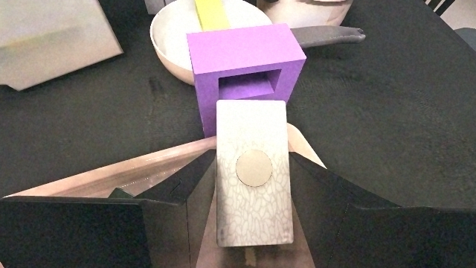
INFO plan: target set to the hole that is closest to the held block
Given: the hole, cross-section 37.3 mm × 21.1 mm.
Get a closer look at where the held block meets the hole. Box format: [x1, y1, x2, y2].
[140, 28, 380, 268]
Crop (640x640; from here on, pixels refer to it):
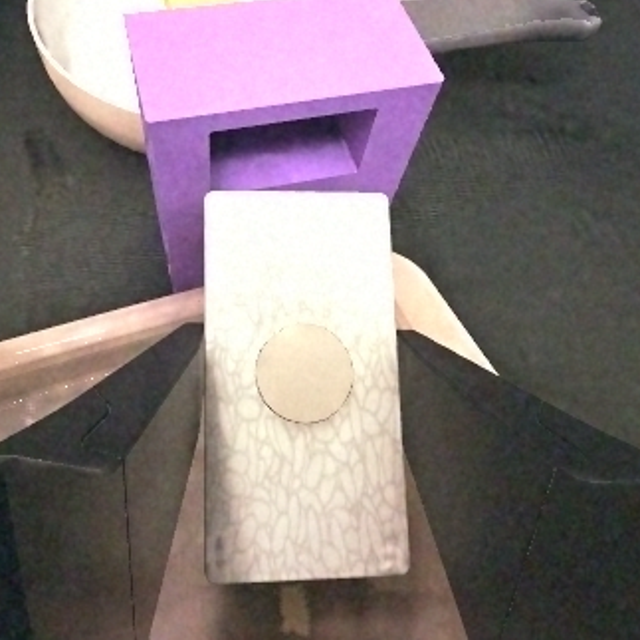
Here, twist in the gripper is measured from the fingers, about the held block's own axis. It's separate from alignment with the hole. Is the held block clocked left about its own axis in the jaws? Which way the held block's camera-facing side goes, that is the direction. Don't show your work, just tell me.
no
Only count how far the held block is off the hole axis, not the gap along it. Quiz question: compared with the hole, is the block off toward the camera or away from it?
Toward it
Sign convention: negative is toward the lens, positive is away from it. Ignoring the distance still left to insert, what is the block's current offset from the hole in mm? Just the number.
-1.1
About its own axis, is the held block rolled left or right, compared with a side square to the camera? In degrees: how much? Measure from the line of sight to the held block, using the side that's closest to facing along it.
right, 8.7°
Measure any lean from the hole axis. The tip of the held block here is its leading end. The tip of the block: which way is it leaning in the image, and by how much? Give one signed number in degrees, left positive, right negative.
-16.9°
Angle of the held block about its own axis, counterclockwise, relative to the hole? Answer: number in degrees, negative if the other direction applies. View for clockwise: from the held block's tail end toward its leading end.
0.6
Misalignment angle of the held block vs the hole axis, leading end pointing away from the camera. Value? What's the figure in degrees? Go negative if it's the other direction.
-13.8
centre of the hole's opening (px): [290, 154]
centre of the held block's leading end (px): [290, 207]
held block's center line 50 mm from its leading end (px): [297, 451]
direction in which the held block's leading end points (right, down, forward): [-0.02, -0.98, 0.20]
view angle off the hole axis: 51.2°
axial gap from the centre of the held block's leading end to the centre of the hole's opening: 14.2 mm
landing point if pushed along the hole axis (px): [273, 157]
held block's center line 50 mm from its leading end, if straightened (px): [370, 437]
